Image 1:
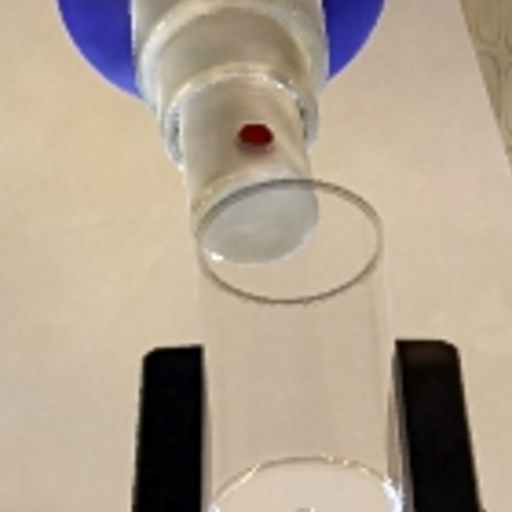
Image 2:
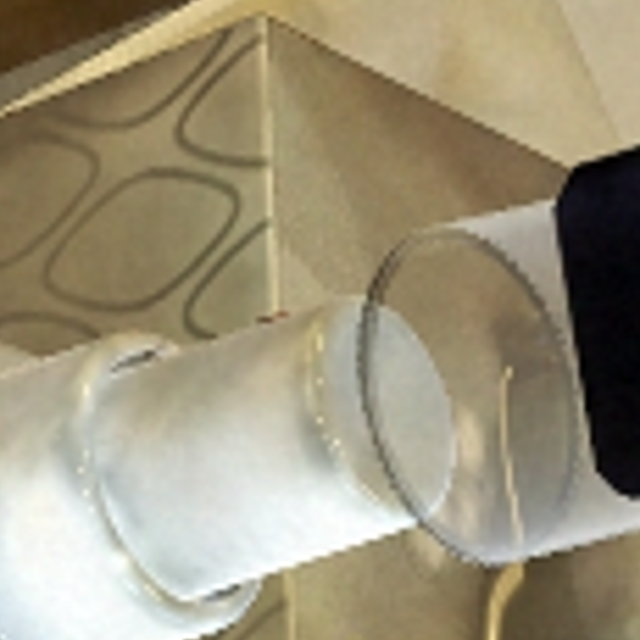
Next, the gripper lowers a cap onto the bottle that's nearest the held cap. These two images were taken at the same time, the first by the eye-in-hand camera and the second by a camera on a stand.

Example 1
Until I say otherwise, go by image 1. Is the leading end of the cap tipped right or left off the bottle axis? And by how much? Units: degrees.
right, 4 degrees

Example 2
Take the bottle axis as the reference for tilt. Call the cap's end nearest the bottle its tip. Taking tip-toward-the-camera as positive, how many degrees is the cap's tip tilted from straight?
5 degrees

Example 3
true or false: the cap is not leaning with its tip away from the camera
true
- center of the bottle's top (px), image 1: (255, 222)
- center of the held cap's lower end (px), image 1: (289, 243)
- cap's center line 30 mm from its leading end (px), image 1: (301, 457)
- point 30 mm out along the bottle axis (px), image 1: (278, 412)
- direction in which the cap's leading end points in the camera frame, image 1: [-0.07, -0.71, 0.71]
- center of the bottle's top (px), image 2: (388, 406)
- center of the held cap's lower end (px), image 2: (468, 395)
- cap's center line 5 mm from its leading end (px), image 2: (526, 381)
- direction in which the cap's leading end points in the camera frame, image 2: [-0.73, 0.19, 0.66]
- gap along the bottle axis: 4 mm
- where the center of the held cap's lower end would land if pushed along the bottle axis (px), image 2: (422, 411)
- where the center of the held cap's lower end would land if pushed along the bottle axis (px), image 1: (286, 222)

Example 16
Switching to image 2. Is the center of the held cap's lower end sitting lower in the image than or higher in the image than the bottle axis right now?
lower

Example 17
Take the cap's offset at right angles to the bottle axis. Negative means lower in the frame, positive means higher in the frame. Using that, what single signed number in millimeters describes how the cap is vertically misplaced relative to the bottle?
-1 mm

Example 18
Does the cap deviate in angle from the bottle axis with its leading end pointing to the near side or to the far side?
far side

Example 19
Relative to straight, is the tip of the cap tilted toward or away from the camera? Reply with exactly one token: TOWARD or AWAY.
AWAY
